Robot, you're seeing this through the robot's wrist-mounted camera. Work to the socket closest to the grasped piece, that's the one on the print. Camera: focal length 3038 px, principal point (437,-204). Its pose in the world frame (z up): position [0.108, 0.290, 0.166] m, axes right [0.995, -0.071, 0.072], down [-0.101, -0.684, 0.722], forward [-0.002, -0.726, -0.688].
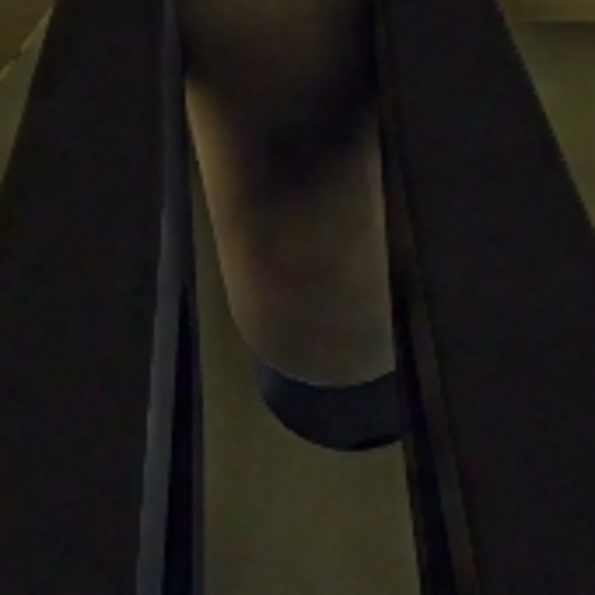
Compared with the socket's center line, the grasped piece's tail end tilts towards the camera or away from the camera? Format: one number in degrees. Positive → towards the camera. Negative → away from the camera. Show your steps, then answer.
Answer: Leading end at (338,295)
30 mm back along its center line: (300,64)
If it were straight, that would be at (288,74)
The difference has a component of 7.2 px away from the camera
At about 19.03 px/mm, that's 7.2 / 19.03 = 0.4 mm
Its tail end leans asin(0.4 / 30) = 1° that way, so its leading end points towards the camera
=> -1
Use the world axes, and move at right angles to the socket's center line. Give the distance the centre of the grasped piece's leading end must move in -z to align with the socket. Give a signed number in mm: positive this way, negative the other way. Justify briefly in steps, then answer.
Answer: Move right ≈ 0.3 mm, along [0.99, 0.03, -0.13]
Move away from the camera ≈ 2.5 mm, along [-0.14, 0.23, -0.96]
z: 0.3 × -0.13 + 2.5 × -0.96 = -2.4 mm
=> 2.4
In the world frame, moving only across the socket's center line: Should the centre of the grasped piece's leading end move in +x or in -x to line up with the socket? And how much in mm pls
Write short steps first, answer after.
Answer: Move right ≈ 0.3 mm, along [0.99, 0.03, -0.13]
Move away from the camera ≈ 2.5 mm, along [-0.14, 0.23, -0.96]
x: 0.3 × 0.99 + 2.5 × -0.14 = -0.1 mm
=> -x, 0.1 mm
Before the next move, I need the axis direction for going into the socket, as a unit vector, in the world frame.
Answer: [0.00, -0.97, -0.24]
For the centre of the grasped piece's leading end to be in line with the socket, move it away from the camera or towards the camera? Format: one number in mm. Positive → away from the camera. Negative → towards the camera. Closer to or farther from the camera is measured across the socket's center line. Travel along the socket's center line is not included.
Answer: 2.5
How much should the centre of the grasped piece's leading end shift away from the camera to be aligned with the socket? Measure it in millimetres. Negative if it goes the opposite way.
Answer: 2.5
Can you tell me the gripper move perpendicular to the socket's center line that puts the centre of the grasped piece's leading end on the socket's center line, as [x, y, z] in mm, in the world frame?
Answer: [-0.1, 0.6, -2.4]
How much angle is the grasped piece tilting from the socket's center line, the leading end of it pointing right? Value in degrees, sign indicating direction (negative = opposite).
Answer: -1
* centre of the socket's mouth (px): (355,349)
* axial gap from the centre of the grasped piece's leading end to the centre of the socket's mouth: 16.0 mm
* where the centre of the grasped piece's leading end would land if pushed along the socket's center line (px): (359,387)
